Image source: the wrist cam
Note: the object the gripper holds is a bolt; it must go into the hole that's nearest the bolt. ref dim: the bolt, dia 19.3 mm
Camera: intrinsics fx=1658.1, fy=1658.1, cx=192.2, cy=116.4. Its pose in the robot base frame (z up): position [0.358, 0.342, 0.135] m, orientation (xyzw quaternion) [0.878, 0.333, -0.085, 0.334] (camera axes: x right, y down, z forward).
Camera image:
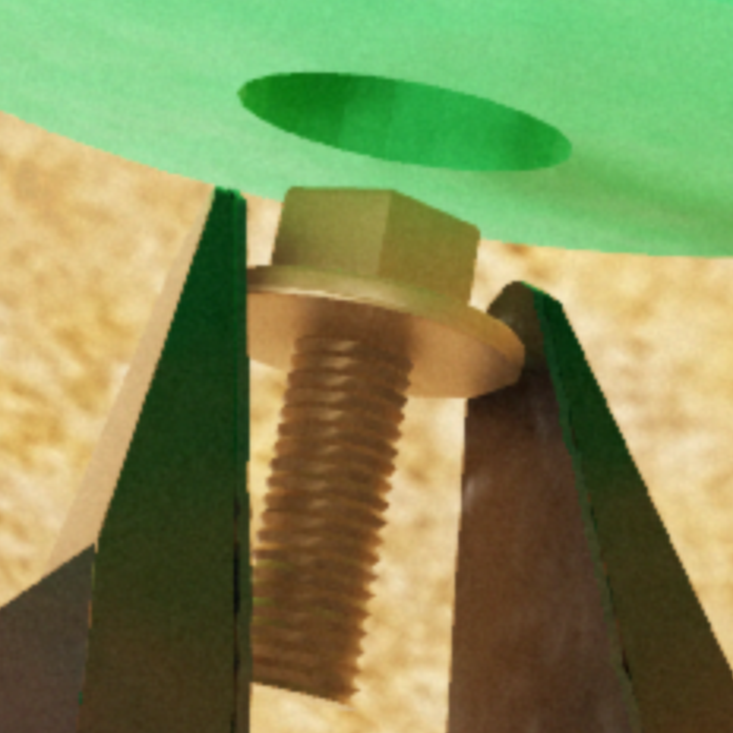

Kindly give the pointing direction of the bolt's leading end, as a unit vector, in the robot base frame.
[-0.39, 0.38, -0.84]
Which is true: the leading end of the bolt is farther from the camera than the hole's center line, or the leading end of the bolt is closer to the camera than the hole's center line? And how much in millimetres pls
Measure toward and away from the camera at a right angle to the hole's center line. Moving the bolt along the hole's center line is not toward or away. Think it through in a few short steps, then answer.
Leading end at (376, 221), hole at (402, 125)
Gap along the axis ≈ 6.6 mm
Pushed straight in, it lands at (395, 117)
Its miss has a component of 6.7 px closer to the camera
Scale that way ≈ 3.96 px/mm
Offset = 6.7 / 3.96 = 1.7 mm
Answer: 1.7 mm closer
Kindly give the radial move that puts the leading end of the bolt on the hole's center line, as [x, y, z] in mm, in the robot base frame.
[0.9, -1.0, -1.2]
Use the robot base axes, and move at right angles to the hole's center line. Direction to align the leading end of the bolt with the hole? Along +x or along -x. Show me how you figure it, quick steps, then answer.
Move right ≈ 0.5 mm, along [0.85, 0.50, -0.18]
Move farther from the camera ≈ 1.7 mm, along [0.29, -0.72, -0.64]
x: 0.5 × 0.85 + 1.7 × 0.29 = 0.9 mm
Answer: +x
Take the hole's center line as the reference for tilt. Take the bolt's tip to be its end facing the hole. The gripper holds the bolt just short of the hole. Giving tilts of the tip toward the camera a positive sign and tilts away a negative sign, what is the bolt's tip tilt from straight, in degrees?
-9°
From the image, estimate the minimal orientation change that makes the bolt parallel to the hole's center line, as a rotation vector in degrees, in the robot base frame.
[8, 5, -1]
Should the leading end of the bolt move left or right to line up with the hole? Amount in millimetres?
0.5 mm right
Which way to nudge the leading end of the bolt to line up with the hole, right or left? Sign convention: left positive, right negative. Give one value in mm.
-0.5
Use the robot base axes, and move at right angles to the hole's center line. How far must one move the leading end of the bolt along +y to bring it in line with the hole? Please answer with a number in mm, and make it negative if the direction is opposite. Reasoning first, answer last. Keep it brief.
Move right ≈ 0.5 mm, along [0.85, 0.50, -0.18]
Move farther from the camera ≈ 1.7 mm, along [0.29, -0.72, -0.64]
y: 0.5 × 0.5 + 1.7 × -0.72 = -1.0 mm
Answer: -1.0
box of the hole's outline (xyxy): [236, 72, 572, 171]
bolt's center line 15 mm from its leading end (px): (332, 467)
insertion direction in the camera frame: [0.20, -0.95, 0.22]
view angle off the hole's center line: 76 degrees
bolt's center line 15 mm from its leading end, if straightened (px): (331, 471)
